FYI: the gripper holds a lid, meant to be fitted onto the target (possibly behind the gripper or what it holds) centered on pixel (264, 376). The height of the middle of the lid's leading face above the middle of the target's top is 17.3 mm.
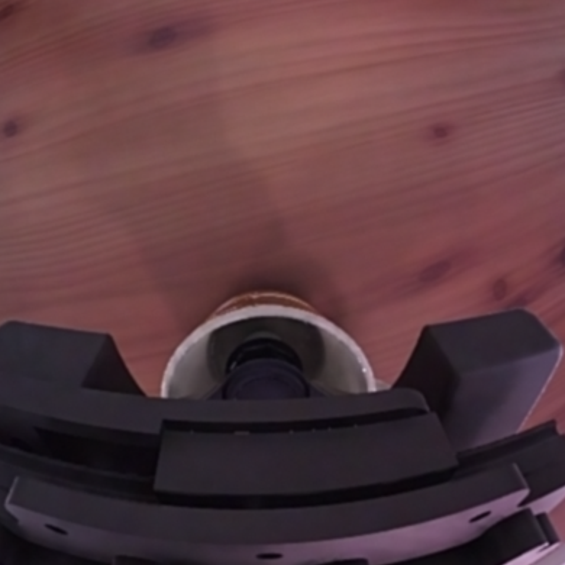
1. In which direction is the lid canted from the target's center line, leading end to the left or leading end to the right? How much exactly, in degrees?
0.0°
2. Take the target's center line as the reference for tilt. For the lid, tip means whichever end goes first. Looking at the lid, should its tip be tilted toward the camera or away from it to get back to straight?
away
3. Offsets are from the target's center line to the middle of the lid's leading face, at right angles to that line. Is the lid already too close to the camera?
No
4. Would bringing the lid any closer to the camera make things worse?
No
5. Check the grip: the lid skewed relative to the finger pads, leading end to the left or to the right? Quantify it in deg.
Can't tell exactly from this view: somewhere between 35.0° left and 21.0° right. A closer look or another angle would help.
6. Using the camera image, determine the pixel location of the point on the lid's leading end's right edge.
[310, 394]
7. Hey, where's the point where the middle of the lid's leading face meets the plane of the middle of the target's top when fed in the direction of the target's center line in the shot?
[265, 381]
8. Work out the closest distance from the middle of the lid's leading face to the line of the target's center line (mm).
2.6 mm
